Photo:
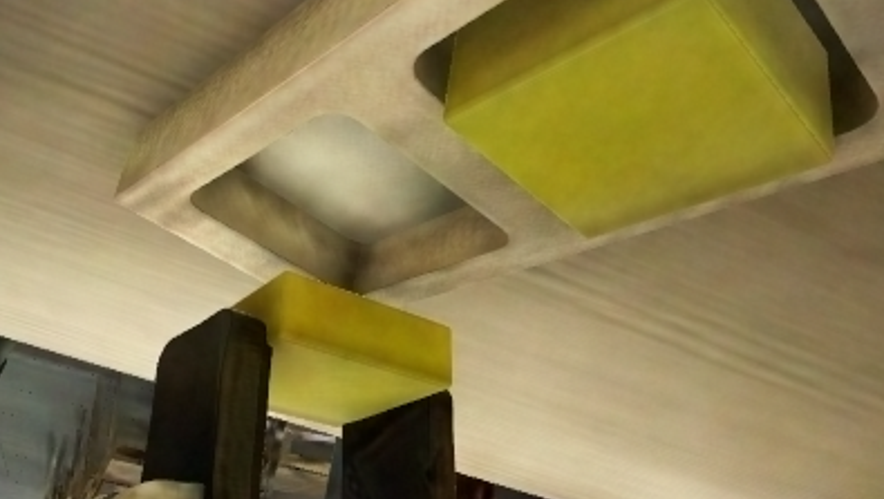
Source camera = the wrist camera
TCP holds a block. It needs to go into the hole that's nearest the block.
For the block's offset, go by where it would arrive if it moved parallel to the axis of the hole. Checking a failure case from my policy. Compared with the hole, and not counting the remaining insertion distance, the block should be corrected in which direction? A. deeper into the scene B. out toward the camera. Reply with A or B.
B
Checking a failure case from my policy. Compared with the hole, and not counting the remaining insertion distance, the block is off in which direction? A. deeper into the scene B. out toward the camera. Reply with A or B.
A
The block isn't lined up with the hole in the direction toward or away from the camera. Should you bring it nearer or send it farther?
Nearer
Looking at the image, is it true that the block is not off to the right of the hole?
Yes
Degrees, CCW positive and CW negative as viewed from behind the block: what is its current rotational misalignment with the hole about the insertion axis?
6°
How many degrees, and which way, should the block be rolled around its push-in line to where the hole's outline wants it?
6° clockwise.
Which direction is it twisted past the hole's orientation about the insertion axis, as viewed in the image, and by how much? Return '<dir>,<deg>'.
counterclockwise,6
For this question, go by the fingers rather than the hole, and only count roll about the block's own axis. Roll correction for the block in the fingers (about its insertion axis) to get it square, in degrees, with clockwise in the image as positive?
5°
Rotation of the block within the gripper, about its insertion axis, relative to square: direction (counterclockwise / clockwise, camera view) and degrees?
counterclockwise, 5°
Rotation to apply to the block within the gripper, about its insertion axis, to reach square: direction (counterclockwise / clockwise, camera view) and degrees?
clockwise, 5°
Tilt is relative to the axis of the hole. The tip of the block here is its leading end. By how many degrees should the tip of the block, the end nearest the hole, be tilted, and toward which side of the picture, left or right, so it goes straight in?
8° to the right
